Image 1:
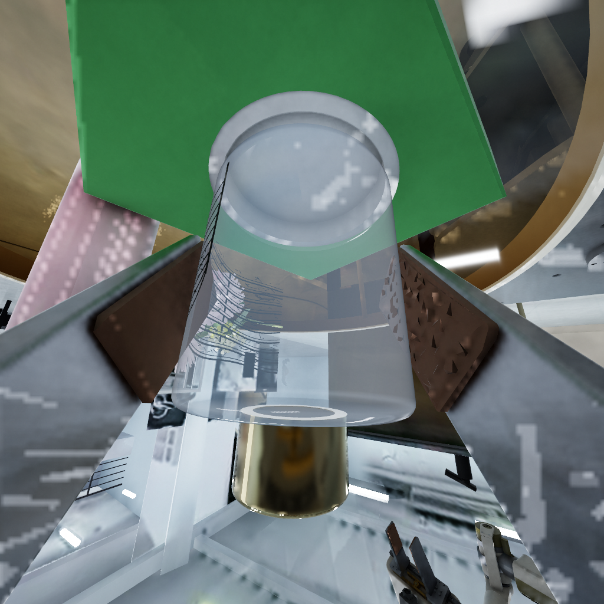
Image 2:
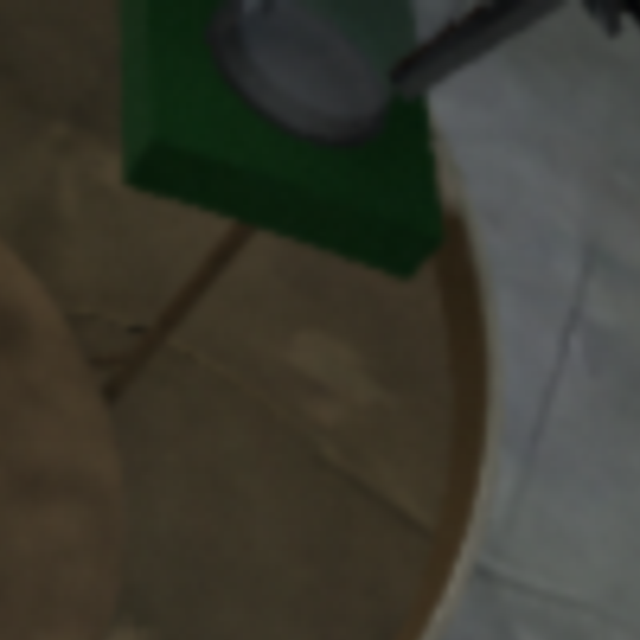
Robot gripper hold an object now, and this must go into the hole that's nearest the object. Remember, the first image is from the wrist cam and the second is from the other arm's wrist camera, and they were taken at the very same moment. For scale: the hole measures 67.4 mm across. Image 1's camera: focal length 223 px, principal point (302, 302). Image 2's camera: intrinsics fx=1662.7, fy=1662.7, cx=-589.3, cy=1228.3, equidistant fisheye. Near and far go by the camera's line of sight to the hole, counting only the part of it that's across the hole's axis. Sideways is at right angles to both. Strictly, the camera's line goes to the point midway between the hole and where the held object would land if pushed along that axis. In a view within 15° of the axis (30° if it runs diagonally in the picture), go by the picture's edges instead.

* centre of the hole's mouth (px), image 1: (303, 198)
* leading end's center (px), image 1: (303, 206)
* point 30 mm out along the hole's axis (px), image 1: (301, 259)
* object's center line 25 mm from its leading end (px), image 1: (300, 260)
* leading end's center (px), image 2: (313, 55)
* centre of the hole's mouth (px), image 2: (299, 69)
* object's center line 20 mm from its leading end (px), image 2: (334, 24)
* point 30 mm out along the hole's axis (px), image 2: (330, 24)
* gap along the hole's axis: 8 mm
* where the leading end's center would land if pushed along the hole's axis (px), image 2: (305, 67)
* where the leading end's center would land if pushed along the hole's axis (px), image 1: (303, 191)
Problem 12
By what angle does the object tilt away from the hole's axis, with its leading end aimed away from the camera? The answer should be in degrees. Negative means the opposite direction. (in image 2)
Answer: -1
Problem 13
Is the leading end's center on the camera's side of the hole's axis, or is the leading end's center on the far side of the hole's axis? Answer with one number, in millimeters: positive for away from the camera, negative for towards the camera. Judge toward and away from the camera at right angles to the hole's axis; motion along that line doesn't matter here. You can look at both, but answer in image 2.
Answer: 3
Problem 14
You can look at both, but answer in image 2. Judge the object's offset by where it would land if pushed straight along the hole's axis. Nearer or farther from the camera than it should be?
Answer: farther
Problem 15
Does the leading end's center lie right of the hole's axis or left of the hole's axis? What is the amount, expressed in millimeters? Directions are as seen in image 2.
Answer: 2 mm right
